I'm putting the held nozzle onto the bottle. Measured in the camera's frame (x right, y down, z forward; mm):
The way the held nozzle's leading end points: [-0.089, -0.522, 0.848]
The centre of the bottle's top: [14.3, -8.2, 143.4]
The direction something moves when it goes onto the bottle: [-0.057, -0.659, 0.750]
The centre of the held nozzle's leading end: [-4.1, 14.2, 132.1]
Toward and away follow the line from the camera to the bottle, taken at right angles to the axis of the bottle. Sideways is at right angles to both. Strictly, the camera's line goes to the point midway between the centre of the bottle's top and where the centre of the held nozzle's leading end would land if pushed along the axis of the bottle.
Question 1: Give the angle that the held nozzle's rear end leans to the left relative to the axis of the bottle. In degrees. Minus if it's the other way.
-3

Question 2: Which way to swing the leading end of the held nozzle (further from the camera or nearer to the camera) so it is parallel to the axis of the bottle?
Nearer

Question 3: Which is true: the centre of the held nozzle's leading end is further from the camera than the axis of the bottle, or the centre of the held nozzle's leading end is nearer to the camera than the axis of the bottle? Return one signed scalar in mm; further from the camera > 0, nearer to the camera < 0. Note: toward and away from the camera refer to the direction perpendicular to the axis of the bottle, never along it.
7.0

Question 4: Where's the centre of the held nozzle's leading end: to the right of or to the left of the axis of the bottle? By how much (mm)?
Left, 20.6 mm
